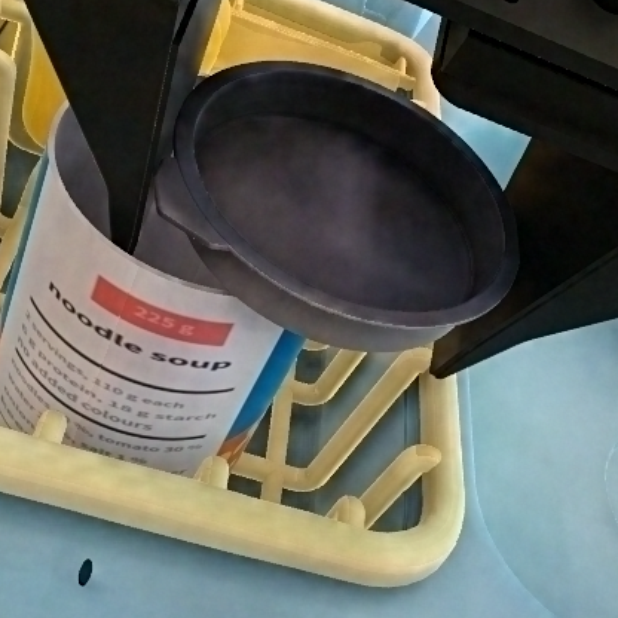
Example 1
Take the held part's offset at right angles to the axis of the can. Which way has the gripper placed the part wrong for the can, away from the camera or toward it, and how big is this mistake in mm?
Toward the camera, 5 mm.

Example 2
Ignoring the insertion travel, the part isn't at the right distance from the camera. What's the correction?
Move it farther from the camera.

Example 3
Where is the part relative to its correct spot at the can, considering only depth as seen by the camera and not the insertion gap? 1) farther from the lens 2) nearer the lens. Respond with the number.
2

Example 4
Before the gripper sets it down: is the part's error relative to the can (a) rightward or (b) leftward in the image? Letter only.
a

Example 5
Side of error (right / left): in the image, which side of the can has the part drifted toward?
Right
